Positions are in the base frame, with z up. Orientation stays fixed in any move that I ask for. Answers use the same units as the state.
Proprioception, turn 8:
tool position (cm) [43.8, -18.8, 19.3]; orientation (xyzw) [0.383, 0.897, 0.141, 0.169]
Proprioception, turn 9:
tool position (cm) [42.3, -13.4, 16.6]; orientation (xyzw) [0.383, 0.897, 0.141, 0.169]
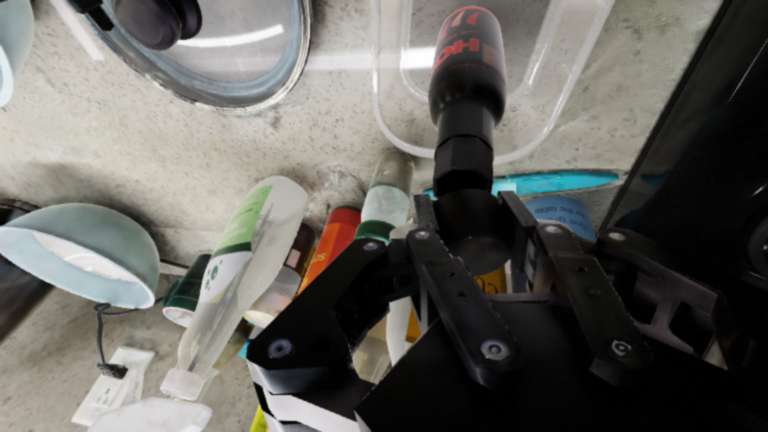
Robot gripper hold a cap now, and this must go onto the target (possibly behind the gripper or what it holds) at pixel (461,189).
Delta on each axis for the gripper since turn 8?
[-1.5, 5.4, -2.7]
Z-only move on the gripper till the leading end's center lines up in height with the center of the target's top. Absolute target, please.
[42.3, -13.4, 15.7]
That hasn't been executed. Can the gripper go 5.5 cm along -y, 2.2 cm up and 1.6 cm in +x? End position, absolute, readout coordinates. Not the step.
[43.9, -18.9, 18.8]
